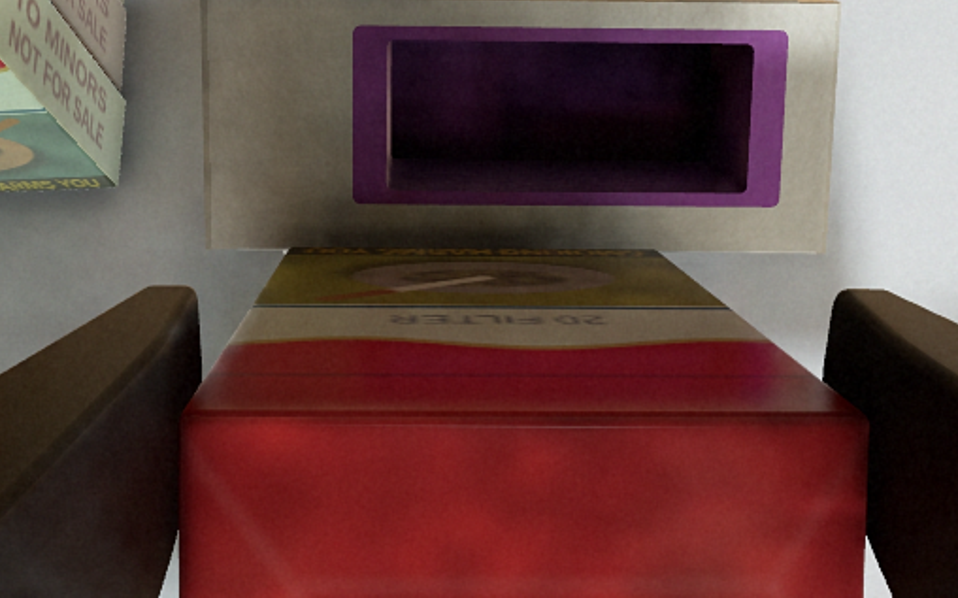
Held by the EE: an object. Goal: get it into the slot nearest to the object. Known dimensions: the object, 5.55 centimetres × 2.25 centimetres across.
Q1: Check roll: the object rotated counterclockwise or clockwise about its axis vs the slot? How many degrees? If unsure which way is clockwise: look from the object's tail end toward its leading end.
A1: 0°
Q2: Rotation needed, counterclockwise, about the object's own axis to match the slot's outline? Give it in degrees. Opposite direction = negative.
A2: 0
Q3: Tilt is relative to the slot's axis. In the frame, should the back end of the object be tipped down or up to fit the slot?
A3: down
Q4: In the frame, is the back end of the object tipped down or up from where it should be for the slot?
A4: up
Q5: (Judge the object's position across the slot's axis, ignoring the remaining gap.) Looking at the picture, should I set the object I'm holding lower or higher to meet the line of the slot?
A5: higher
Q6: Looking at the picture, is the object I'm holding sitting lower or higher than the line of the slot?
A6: lower
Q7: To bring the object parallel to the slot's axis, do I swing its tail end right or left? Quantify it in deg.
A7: 0°
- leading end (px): (473, 321)
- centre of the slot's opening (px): (569, 117)
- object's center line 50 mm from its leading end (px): (495, 417)
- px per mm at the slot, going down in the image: 6.4
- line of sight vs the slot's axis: 11°
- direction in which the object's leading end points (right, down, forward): [-0.03, -0.07, 1.00]
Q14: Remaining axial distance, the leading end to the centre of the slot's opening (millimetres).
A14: Can't tell exactly when looking along the axis: roughly 0 to 19 mm. A side view would settle it.
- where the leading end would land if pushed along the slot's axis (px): (470, 301)
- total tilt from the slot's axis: 5°
